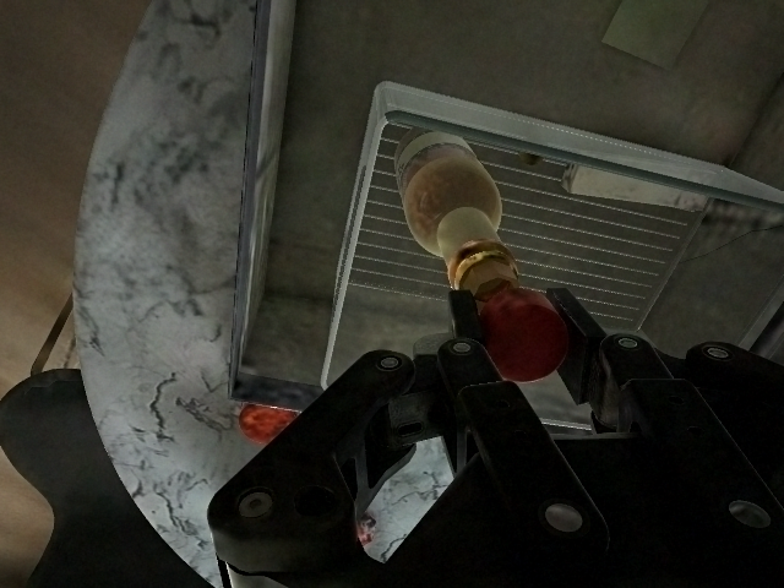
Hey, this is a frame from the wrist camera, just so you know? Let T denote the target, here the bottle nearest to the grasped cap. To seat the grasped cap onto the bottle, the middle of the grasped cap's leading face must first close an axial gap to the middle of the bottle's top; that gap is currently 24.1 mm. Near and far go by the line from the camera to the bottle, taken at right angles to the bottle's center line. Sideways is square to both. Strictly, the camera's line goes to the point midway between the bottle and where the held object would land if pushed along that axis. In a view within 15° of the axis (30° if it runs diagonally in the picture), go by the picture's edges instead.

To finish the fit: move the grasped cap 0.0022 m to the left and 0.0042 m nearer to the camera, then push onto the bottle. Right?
Not yet. That move goes the wrong way. Tilt the grasped cap's back end 10 degrees further from the camera, pivoting on its leading end. Move the grasped cap 0.0022 m to the left and 0.0042 m further from the camera. Then push it straight on.

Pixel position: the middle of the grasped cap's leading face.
(516, 325)

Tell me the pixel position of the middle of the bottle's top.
(495, 298)

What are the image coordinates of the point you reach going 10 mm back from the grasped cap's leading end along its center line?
(524, 340)

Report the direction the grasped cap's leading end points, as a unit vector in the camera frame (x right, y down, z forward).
[0.00, -0.36, 0.93]

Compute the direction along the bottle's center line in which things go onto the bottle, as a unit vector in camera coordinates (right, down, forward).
[-0.07, -0.51, 0.86]

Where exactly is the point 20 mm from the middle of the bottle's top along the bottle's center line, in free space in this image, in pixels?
(510, 330)

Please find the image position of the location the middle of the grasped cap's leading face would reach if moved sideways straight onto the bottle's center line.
(514, 338)

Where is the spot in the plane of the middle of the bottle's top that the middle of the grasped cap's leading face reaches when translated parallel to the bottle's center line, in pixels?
(496, 286)
